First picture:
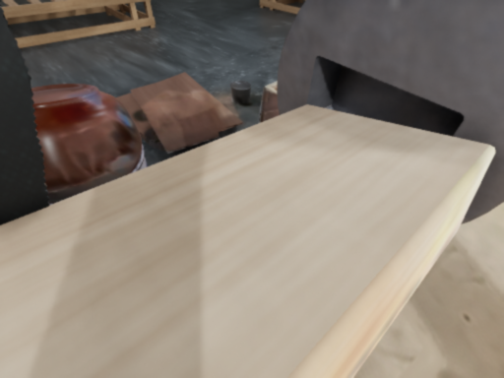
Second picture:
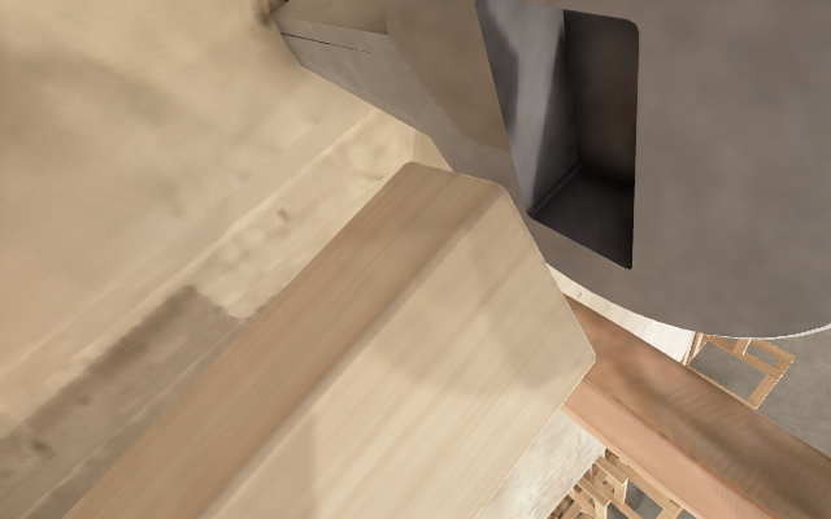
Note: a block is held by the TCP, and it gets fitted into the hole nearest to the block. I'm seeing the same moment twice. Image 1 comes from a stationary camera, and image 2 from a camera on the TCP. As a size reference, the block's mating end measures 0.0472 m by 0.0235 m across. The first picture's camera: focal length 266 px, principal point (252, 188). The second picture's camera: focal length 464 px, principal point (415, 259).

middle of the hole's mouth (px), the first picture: (364, 118)
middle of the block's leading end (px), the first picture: (373, 160)
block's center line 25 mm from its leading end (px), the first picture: (316, 199)
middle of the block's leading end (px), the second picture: (510, 263)
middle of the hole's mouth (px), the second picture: (563, 152)
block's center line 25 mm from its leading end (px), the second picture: (418, 371)
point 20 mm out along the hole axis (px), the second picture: (479, 235)
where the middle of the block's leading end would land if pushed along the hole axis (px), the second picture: (566, 206)
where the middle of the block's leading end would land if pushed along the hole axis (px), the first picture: (402, 140)

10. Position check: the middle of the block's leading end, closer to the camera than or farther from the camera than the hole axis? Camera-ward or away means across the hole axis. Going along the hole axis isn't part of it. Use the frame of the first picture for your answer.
closer

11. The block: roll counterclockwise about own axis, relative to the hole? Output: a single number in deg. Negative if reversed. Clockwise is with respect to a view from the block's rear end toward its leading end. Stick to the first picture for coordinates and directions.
13

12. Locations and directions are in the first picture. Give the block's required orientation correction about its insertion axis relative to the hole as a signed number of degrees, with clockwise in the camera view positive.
13°

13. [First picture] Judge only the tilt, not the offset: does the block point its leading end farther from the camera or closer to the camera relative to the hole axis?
farther

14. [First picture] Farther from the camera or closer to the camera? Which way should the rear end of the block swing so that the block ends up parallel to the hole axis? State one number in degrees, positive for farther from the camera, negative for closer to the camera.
4

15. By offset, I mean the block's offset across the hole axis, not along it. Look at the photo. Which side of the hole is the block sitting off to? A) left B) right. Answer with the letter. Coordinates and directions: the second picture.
B

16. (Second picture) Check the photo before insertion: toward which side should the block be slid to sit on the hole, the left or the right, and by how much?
The left, 6.9 mm

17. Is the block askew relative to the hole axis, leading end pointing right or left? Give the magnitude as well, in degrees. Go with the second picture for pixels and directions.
4 deg left

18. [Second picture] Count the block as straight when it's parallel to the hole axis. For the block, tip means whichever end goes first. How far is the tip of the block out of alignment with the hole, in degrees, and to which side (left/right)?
4 degrees, left
